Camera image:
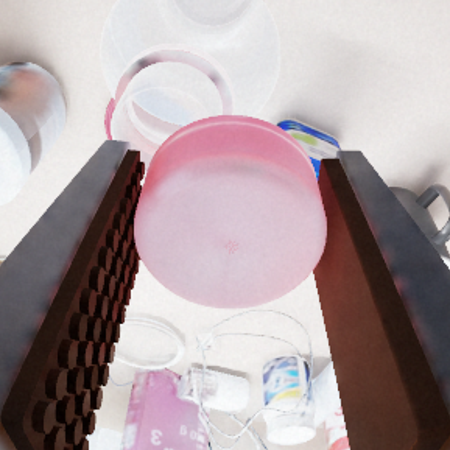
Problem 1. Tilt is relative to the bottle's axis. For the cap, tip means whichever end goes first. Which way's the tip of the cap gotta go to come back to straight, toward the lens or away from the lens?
Toward

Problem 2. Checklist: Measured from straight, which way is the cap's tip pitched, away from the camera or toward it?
The tip is pitched 4° away from the camera.

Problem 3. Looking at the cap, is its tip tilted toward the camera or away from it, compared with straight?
away

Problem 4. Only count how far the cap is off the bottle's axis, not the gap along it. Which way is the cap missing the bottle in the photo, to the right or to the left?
It's missing it to the right.

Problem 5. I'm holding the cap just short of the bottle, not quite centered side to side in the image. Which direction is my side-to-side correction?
Leftward.
